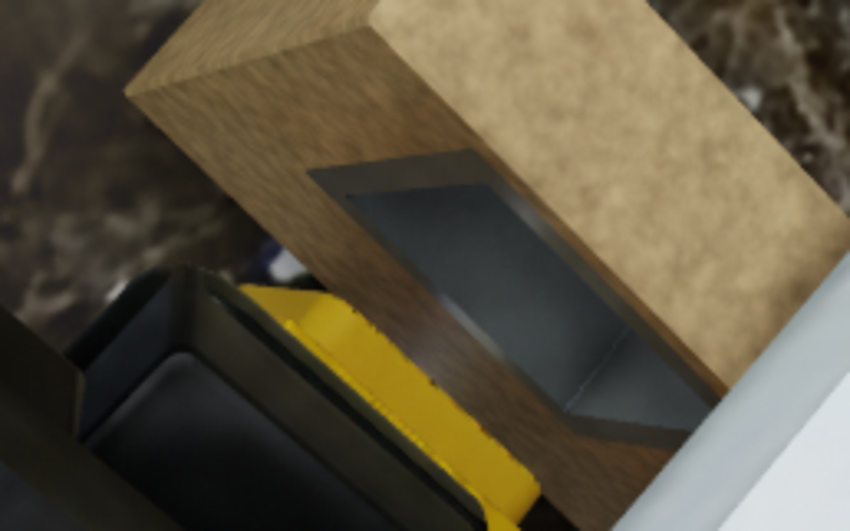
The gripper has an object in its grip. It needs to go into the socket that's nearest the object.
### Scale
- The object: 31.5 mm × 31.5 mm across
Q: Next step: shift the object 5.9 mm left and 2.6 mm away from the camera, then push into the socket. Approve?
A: No. That move goes the wrong way. Move the object 5.9 mm right and 2.6 mm away from the camera. Then slide it straight in.

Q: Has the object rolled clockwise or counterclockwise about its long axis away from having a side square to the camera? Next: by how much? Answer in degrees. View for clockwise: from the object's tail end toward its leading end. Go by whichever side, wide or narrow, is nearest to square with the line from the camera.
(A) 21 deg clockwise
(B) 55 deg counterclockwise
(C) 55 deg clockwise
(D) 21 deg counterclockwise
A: A

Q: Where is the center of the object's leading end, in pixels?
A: (387, 383)

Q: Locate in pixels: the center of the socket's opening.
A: (530, 309)

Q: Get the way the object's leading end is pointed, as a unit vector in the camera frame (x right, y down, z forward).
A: [0.61, -0.74, 0.28]

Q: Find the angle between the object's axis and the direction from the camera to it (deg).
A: 79 deg

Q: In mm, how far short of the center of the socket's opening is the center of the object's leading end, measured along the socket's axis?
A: 14.3 mm

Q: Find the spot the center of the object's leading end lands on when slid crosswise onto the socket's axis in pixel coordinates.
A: (435, 430)

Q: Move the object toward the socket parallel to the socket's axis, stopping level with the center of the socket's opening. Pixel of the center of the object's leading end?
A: (484, 262)
